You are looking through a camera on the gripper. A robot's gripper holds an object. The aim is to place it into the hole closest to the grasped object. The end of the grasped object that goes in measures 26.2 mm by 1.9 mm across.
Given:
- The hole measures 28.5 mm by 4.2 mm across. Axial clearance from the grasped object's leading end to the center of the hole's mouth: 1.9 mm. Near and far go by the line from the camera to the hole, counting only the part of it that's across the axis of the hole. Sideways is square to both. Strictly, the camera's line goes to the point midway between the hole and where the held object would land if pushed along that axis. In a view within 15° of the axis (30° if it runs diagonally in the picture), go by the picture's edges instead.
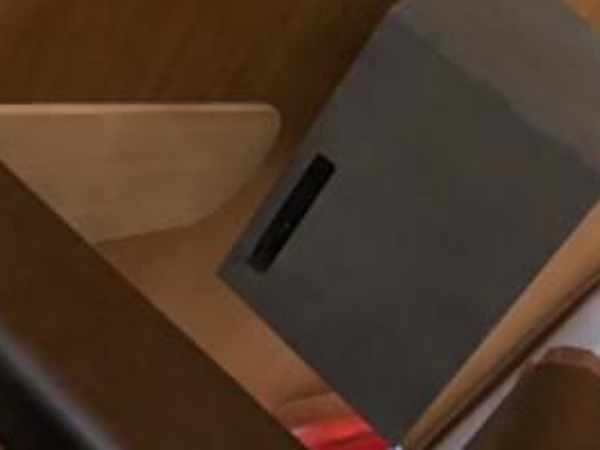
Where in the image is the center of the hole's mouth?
[289, 215]
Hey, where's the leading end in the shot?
[256, 162]
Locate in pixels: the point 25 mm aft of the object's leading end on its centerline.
[187, 168]
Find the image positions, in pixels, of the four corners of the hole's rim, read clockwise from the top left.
[318, 150], [337, 167], [262, 277], [244, 261]
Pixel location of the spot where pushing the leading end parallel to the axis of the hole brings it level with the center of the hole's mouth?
[261, 158]
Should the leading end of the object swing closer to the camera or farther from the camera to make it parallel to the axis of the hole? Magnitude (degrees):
12 deg closer
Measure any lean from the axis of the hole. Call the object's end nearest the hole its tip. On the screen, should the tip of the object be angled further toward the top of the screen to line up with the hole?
Yes
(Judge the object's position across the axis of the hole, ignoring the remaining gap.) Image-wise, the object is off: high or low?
High
